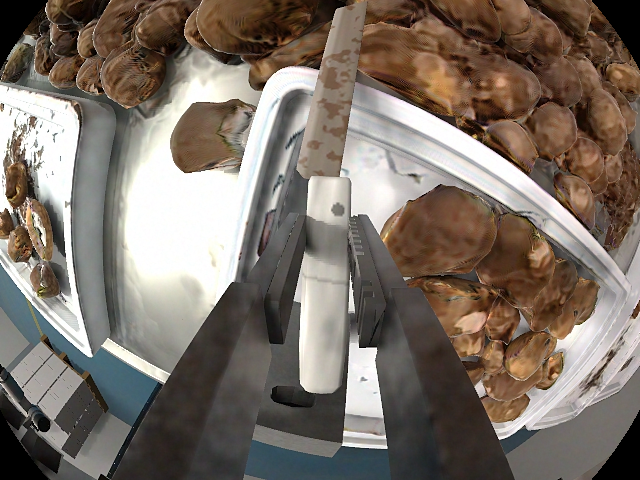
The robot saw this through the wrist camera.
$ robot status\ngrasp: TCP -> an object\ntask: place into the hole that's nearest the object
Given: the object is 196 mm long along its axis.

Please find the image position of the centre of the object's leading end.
[320, 391]
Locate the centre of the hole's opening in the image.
[293, 396]
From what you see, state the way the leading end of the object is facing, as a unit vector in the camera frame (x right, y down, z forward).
[-0.05, 0.99, 0.10]
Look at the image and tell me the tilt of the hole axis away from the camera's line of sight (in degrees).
32°
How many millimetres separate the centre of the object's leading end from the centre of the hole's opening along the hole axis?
9 mm
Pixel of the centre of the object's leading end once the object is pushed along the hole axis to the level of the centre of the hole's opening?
[316, 399]
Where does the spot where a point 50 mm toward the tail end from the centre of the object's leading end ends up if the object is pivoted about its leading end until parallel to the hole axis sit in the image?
[347, 314]
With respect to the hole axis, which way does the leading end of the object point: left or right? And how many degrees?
Right, 11°
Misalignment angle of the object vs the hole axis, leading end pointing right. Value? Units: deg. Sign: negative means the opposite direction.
11
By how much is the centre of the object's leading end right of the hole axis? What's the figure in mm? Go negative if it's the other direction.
12
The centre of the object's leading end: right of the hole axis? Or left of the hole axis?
Right
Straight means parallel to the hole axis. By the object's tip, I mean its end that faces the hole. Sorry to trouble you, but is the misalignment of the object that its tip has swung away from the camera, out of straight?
No
